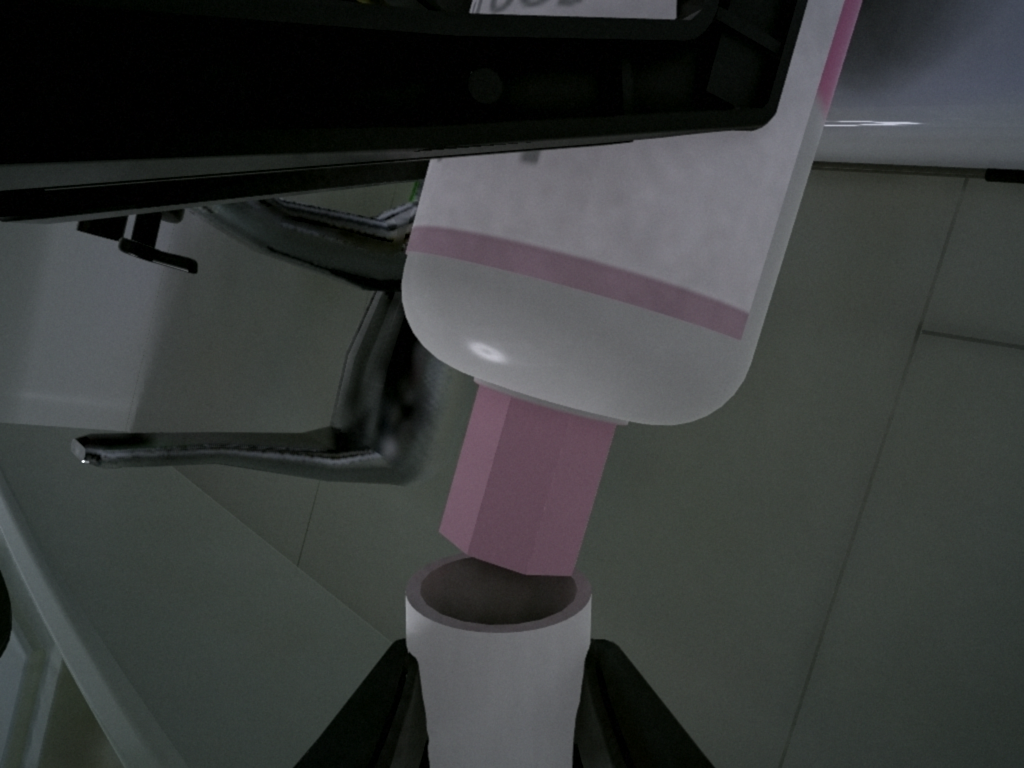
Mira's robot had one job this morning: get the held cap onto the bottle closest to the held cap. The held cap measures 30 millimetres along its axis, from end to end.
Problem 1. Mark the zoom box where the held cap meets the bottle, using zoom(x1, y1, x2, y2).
zoom(260, 328, 700, 768)
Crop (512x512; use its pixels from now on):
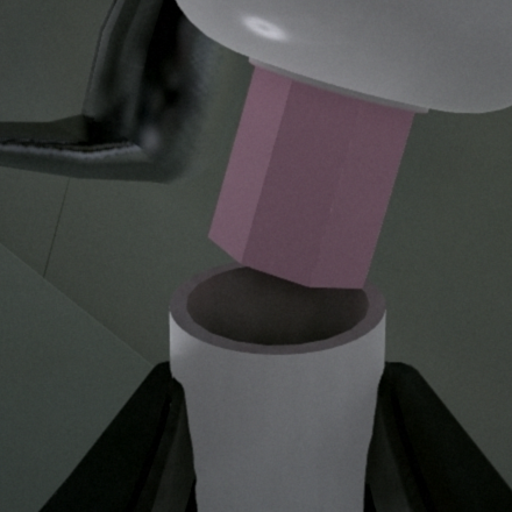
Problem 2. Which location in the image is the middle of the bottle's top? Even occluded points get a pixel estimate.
[290, 254]
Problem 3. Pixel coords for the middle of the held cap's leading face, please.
[277, 300]
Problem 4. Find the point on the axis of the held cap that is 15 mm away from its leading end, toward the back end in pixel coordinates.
[277, 425]
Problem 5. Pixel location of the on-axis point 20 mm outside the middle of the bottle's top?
[242, 424]
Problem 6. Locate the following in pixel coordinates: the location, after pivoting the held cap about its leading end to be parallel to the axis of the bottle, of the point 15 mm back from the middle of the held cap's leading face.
[242, 427]
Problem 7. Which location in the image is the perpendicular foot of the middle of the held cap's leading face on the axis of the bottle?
[277, 299]
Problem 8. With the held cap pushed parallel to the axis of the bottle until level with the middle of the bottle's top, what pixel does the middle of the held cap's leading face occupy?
[290, 255]
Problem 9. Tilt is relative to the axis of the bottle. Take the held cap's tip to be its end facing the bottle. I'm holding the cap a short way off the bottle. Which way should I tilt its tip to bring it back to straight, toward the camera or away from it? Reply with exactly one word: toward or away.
away
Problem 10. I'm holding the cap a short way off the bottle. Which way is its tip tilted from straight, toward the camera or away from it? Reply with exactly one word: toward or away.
toward
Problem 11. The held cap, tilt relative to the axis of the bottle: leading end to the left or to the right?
Left
